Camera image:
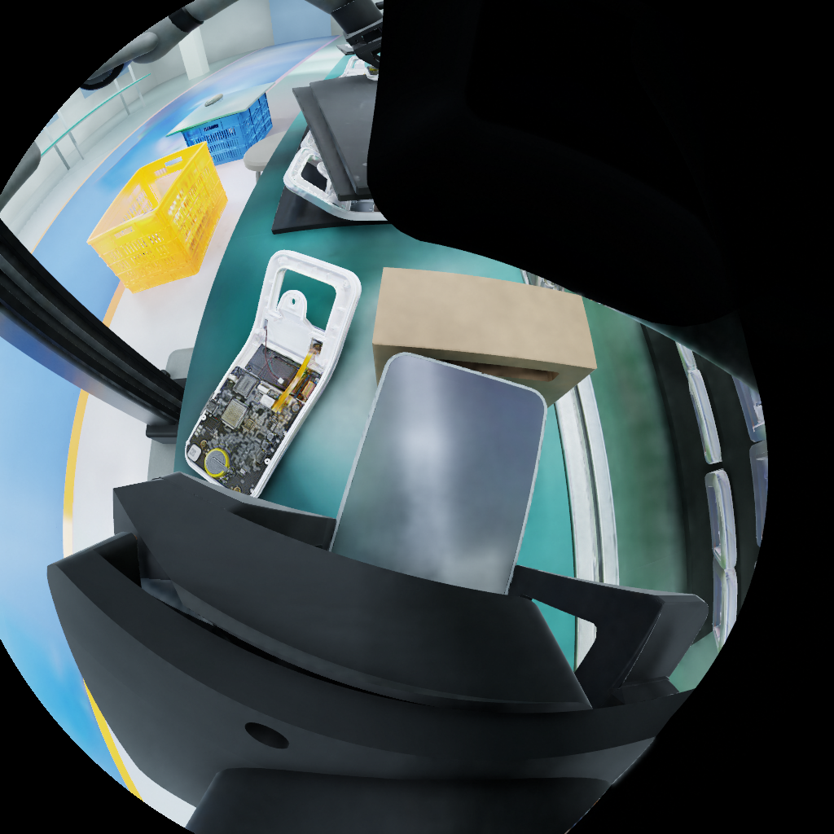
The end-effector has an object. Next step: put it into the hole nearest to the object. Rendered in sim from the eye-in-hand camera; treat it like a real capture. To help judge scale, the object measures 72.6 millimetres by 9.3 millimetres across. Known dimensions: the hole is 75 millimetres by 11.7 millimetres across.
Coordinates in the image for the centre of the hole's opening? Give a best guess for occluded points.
(486, 369)
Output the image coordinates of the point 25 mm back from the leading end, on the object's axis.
(458, 426)
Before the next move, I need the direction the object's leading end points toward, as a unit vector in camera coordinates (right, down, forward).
[0.26, -0.92, 0.28]
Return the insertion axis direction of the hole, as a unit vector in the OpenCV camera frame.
[0.06, -0.95, 0.31]
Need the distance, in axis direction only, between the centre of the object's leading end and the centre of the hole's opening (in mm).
8.3
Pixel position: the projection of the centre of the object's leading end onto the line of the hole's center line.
(486, 385)
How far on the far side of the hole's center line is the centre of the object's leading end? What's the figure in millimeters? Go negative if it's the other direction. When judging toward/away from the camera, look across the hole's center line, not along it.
-12.8
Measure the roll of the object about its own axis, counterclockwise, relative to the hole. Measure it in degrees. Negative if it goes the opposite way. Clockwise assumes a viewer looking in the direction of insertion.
0
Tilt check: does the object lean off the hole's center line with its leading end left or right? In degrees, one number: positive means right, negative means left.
12
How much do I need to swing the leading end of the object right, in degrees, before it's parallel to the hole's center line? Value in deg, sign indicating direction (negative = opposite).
-12
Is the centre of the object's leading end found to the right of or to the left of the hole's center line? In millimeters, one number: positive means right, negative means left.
-7.1
